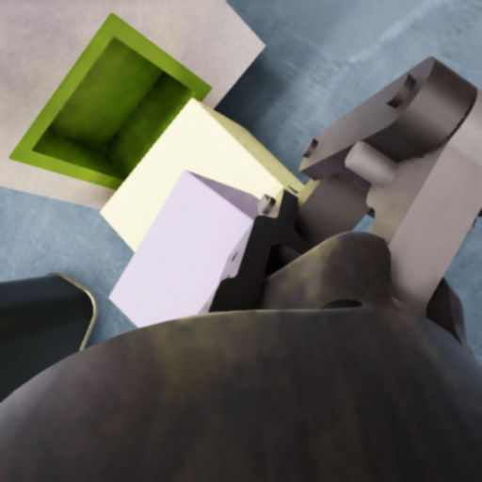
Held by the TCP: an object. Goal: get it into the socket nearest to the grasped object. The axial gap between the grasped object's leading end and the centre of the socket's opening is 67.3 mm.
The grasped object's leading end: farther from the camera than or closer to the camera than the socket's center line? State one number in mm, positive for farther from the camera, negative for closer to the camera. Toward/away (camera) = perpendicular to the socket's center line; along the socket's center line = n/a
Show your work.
Leading end at [186, 240], socket at [120, 119]
Gap along the axis ≈ 67.3 mm
Pushed straight in, it lands at [99, 129]
Its miss has a component of 4.9 px closer to the camera
Scale that way ≈ 1.71 px/mm
Offset = 4.9 / 1.71 = 2.9 mm
Final answer: -2.9

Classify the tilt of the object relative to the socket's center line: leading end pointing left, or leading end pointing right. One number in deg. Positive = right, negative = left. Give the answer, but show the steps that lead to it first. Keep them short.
Leading end at [186, 240]
10 mm back along its center line: [205, 256]
If it were straight, that would be at [201, 260]
The difference has a component of 5.4 px right
At about 2.8 px/mm, that's 5.4 / 2.8 = 1.9 mm
Its rear end leans asin(1.9 / 10) = 11° that way, so its leading end points left
Final answer: -11

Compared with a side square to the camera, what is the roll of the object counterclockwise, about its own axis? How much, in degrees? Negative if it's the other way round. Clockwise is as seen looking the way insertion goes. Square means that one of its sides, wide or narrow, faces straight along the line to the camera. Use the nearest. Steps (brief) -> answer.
Across its leading end, its midline runs from [152, 295] to [222, 182]
Square to the camera, that would run from [142, 293] to [230, 188]
So it's rolled about 17° counterclockwise
Final answer: 17

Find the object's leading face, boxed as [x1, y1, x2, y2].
[107, 168, 251, 298]

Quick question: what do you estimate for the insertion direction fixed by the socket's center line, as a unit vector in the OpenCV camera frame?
[-0.59, -0.70, 0.40]

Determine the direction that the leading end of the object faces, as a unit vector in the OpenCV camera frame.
[-0.73, -0.56, 0.40]
